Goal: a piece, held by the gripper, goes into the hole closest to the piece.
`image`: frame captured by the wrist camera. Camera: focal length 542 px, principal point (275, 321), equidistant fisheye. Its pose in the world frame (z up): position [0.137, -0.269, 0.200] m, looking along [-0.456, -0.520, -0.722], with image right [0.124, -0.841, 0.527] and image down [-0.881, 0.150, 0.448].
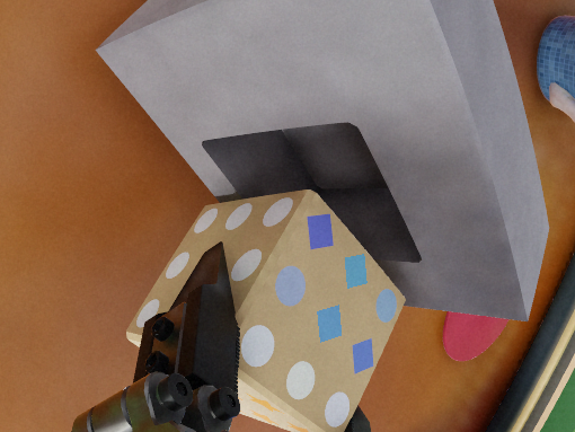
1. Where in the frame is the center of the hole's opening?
(312, 200)
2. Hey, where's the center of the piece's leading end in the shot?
(305, 247)
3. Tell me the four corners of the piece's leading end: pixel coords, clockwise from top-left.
(205, 202), (315, 184), (409, 297), (298, 290)
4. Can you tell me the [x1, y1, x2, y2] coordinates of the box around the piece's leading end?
[205, 184, 409, 297]
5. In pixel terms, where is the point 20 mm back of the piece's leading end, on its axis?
(277, 298)
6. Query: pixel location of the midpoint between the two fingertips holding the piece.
(269, 293)
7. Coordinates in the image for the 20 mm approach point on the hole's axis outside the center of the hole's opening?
(283, 253)
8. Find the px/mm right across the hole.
3.4
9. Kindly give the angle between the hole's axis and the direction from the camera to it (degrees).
56°
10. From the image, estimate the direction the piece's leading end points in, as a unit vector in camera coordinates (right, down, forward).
[0.45, -0.84, 0.30]
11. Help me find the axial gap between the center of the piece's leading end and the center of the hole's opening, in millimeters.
3.2 mm
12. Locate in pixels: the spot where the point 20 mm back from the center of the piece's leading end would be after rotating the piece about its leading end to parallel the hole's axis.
(278, 297)
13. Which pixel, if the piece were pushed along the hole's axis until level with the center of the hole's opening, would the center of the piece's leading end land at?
(309, 240)
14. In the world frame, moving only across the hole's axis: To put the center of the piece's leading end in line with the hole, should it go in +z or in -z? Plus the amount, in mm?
+z, 10.4 mm
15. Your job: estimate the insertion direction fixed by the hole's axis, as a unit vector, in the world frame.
[0.62, -0.67, -0.40]
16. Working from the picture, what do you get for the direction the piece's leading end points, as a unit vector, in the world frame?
[0.66, -0.66, -0.35]
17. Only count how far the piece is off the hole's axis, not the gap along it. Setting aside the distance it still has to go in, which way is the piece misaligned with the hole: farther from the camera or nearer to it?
Farther
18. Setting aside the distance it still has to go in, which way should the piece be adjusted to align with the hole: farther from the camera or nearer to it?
Nearer
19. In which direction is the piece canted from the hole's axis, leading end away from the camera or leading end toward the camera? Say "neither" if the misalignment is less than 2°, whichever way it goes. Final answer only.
Toward
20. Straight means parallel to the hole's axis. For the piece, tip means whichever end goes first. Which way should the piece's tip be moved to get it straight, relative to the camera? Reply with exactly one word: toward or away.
away
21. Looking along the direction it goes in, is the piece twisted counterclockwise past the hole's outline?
Yes.
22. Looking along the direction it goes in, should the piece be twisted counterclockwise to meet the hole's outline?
No.
